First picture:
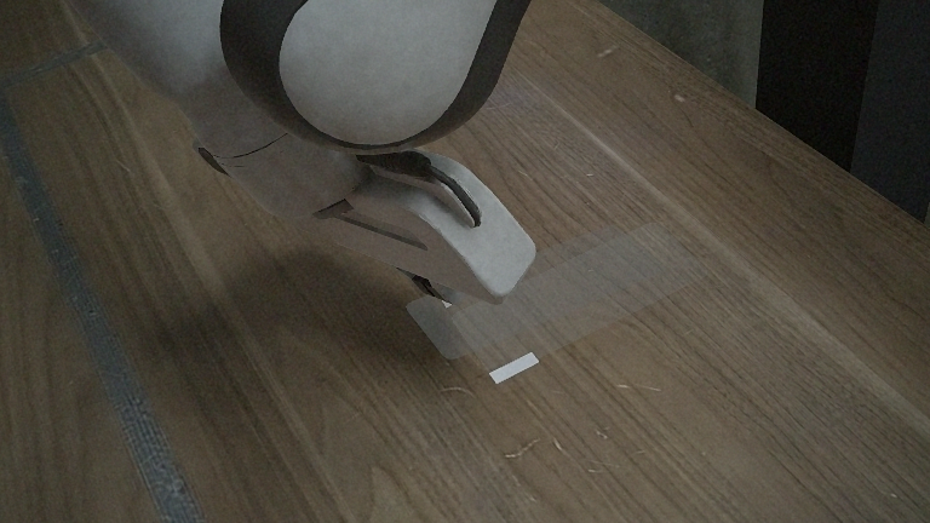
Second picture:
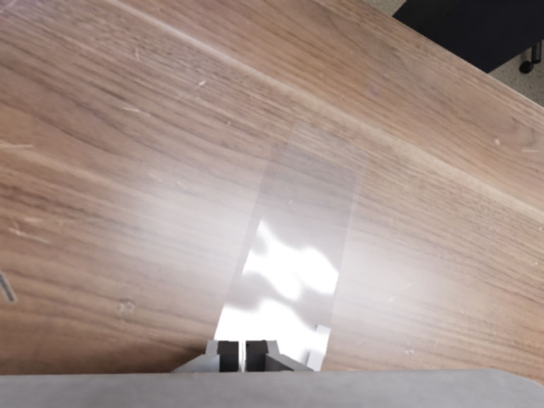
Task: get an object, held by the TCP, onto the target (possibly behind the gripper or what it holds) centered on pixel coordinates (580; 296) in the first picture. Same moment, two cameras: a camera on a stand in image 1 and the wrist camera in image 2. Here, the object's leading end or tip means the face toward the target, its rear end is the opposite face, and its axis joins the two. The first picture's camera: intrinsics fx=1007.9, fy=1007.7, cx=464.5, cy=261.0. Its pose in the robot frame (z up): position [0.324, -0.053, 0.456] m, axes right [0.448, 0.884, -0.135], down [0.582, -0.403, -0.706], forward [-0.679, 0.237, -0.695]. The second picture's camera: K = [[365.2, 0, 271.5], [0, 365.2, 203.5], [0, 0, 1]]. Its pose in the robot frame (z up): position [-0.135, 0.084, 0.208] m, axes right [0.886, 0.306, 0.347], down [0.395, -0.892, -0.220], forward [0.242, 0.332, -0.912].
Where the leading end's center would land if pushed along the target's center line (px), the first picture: (538, 302)
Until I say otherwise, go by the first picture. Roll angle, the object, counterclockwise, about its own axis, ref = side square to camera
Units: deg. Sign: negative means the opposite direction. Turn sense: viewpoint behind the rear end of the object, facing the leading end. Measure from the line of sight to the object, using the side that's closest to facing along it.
29
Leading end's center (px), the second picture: (290, 266)
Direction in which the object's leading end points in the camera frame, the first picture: [0.08, 0.79, 0.60]
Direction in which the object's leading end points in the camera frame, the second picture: [-0.30, 0.35, 0.89]
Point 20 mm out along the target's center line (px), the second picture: (321, 232)
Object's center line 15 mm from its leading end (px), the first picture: (536, 268)
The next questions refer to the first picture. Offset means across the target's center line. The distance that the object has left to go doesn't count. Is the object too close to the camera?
Yes.
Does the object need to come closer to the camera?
No.
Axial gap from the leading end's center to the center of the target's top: 13.3 mm
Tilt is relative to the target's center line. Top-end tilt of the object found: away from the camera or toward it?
The top end is tilted 7° away from the camera.
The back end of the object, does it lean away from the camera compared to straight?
Yes
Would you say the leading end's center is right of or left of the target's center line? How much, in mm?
26.1 mm left
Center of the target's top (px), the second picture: (306, 236)
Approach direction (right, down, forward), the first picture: [0.14, 0.71, 0.69]
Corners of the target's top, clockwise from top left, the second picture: (296, 115), (374, 155), (317, 378), (216, 345)
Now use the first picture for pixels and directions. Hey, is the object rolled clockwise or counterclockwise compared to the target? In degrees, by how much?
2° counterclockwise
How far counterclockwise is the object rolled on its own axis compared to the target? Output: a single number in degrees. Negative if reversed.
2
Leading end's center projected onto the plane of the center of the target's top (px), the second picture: (281, 268)
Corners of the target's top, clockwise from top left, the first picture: (447, 315), (655, 218), (715, 276), (496, 384)
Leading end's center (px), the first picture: (536, 288)
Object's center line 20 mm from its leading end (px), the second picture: (303, 259)
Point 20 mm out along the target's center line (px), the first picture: (579, 273)
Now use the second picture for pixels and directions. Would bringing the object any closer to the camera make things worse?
Yes
